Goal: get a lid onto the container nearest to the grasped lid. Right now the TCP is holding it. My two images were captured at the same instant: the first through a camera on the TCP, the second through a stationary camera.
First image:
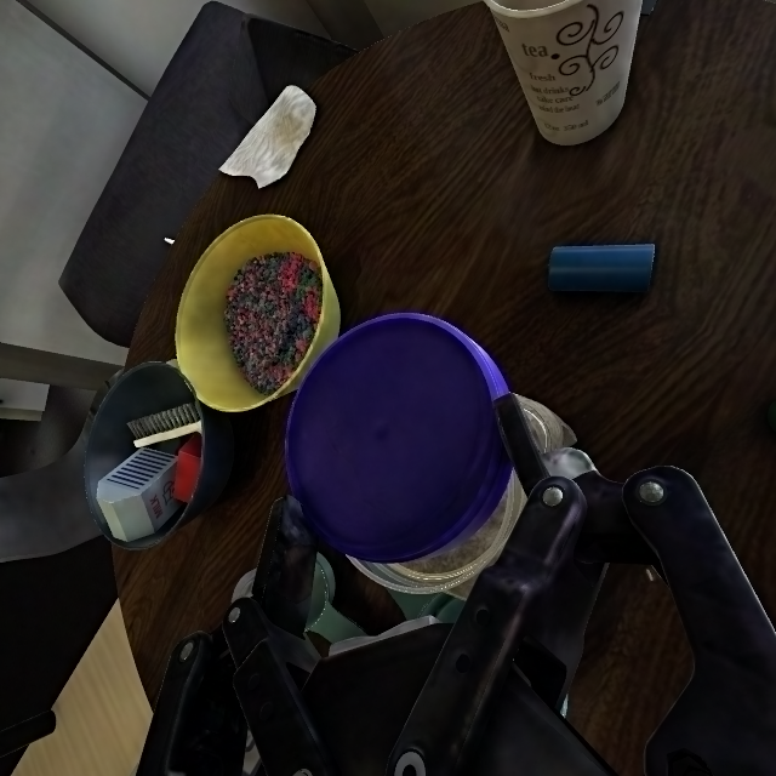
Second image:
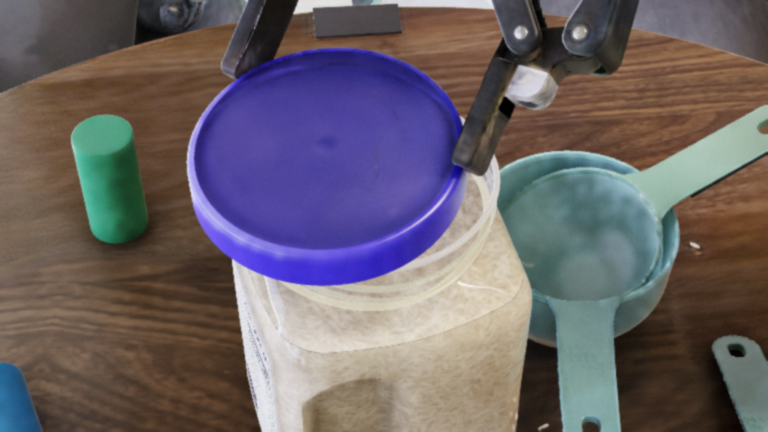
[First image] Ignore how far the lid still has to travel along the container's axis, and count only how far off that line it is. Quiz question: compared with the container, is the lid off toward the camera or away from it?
Toward it

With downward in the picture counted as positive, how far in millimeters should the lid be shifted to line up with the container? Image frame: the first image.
+18 mm

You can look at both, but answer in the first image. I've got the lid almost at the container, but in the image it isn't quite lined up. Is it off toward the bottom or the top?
top

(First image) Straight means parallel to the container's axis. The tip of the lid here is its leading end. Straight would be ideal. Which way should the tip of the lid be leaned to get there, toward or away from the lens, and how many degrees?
Away from the lens, 2°

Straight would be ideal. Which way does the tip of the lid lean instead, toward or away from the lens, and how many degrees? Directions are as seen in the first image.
Toward the lens, 2°

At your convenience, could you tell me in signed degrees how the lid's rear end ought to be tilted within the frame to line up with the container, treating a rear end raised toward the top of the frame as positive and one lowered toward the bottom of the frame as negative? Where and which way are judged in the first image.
-5°

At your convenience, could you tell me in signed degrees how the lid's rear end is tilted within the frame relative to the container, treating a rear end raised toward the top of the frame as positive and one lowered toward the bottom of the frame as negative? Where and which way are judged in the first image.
+5°
